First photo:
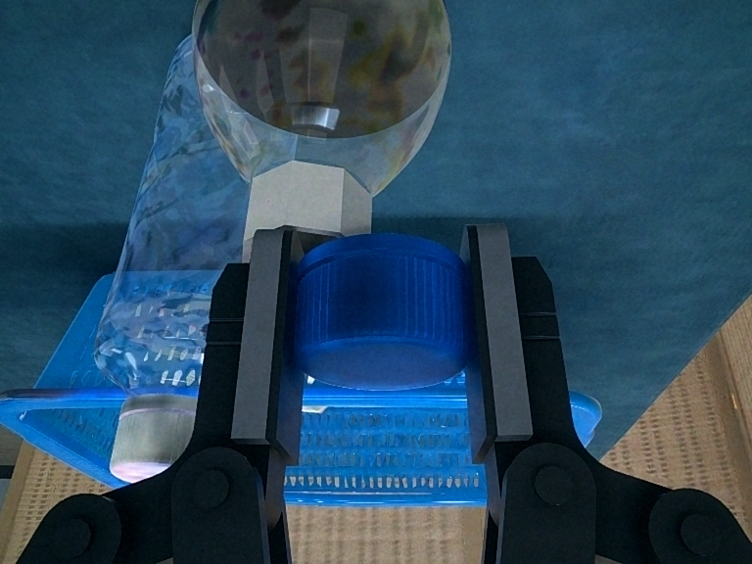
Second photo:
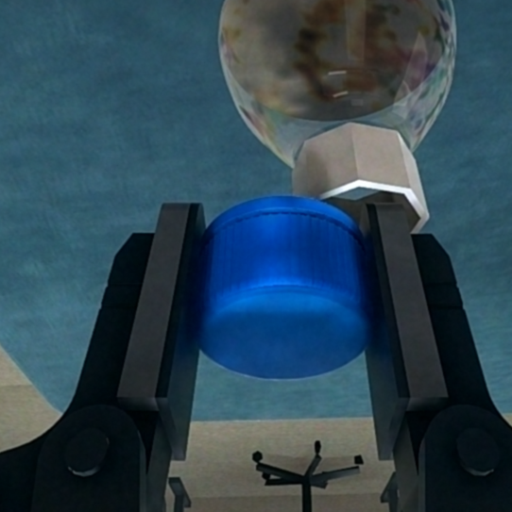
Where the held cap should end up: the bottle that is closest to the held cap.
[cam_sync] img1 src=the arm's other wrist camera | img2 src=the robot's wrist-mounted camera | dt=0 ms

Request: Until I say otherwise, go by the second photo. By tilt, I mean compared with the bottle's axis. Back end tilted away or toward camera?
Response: toward
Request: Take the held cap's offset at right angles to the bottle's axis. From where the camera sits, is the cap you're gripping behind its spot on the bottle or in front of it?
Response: Behind
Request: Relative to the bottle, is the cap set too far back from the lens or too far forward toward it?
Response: Too far back from the lens, 1.3 mm.
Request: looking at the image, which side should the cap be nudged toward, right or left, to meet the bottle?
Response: right
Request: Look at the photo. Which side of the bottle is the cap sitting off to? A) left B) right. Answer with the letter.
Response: A
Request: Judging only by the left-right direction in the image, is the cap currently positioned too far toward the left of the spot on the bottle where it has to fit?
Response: Yes
